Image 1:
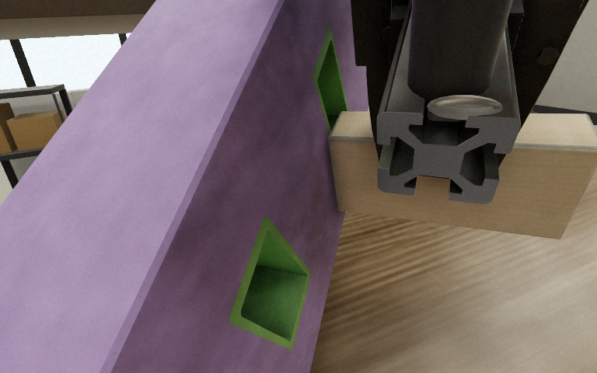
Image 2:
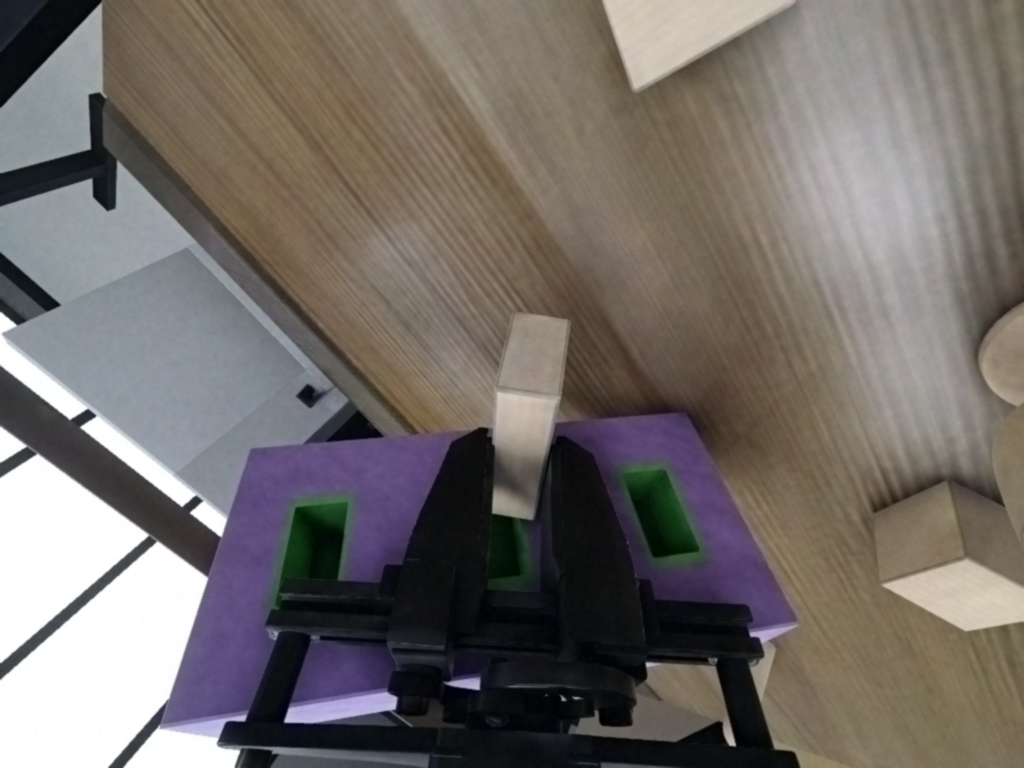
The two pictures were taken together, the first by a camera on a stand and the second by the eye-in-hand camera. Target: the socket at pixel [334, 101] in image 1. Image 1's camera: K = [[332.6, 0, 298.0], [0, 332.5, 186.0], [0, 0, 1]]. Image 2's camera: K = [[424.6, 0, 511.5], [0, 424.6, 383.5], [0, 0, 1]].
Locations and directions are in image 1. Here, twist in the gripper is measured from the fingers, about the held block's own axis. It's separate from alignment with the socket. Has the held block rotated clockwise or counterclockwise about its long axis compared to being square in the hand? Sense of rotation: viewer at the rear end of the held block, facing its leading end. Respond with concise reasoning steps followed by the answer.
Across its leading end, its midline runs from [334, 122] to [343, 195]
Square in the fingers, that would run from [332, 126] to [344, 192]
So it's rolled about 7° clockwise
=> clockwise

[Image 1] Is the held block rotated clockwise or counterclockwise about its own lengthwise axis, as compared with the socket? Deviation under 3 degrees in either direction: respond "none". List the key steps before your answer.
Across its leading end, its midline runs from [334, 122] to [343, 195]
Matched to the socket, that would run from [330, 133] to [346, 186]
So it's rolled about 17° clockwise
=> clockwise

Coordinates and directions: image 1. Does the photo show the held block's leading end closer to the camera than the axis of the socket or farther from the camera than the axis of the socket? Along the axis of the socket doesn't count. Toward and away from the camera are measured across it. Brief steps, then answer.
Image 1: leading end at [339, 162], socket at [334, 101]
Image 2: leading end at [518, 479], socket at [496, 529]
Let g be the gap along the axis, d the offset away from image 1's camera, and s the offset downward in image 1
s ≈ 18.1 mm
In image 1 it looks 1.8 mm out along the axis: 0.96 g + 0.27 d - 0.03 s = 1.8
In image 2 it looks 6.8 mm across the axis (right is positive): -0.75 d + 0.66 s = 6.8
Solving: g = 0.5 mm, d = 6.9 mm
=> farther
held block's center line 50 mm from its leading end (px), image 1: [524, 175]
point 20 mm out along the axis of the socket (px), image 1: [407, 101]
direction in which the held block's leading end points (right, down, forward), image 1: [-0.93, -0.10, 0.37]
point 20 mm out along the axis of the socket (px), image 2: [497, 498]
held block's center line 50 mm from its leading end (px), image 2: [531, 380]
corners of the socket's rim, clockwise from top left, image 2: [467, 489], [514, 484], [529, 574], [474, 581]
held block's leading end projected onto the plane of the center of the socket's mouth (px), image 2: [518, 479]
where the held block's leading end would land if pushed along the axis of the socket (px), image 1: [337, 162]
